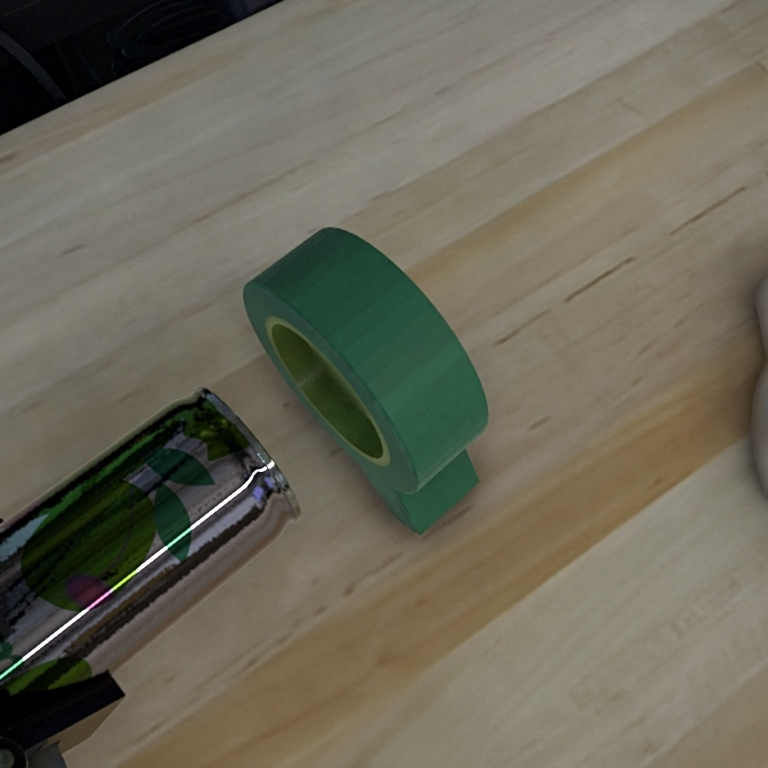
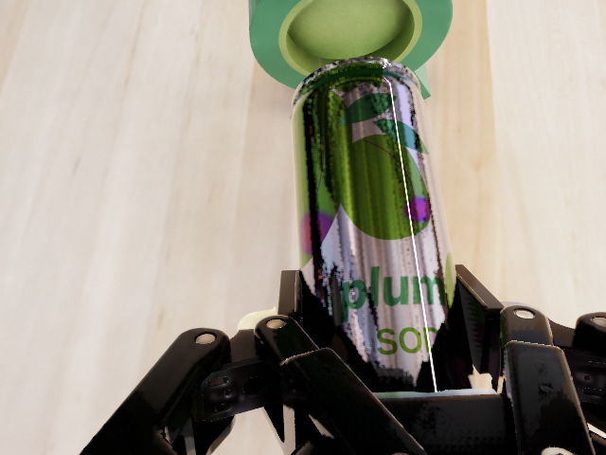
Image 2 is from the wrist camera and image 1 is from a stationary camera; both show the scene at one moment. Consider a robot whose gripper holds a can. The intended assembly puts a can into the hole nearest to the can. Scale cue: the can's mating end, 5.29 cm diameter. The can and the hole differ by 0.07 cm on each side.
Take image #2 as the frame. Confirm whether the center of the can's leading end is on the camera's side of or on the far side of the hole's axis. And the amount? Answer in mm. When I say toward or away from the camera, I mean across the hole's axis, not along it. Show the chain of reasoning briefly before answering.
Image #2: leading end at [355, 101], hole at [349, 38]
Image #1: leading end at [249, 452], hole at [326, 392]
Let g be the gap along the axis, d the offset away from image #2's camera, and s the offset to the right in image #2
s ≈ -0.7 mm
In image #2 it looks 23.5 mm out along the axis: 0.77 g + 0.64 d = 23.5
In image #1 it looks 30.0 mm out along the axis: 0.97 g + 0.19 d - 0.11 s = 30.0
Solving: g = 30.9 mm, d = -0.5 mm
=> 0.5 mm to the camera's side
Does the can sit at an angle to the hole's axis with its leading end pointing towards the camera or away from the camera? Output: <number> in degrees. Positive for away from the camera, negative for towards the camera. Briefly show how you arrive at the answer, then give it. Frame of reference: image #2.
Leading end at [355, 101]
50 mm back along its center line: [368, 214]
If it were straight, that would be at [368, 217]
The difference has a component of 2.4 px towards the camera
At about 0.86 px/mm, that's 2.4 / 0.86 = 2.8 mm
Its rear end leans asin(2.8 / 50) = 3° that way, so its leading end points away from the camera
=> +3
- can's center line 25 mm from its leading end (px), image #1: [183, 503]
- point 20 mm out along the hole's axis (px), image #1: [277, 432]
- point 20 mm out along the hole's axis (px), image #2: [354, 78]
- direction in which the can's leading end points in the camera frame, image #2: [-0.06, -0.93, 0.36]
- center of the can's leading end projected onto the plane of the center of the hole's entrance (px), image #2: [348, 38]
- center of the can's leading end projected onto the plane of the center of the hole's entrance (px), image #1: [324, 391]
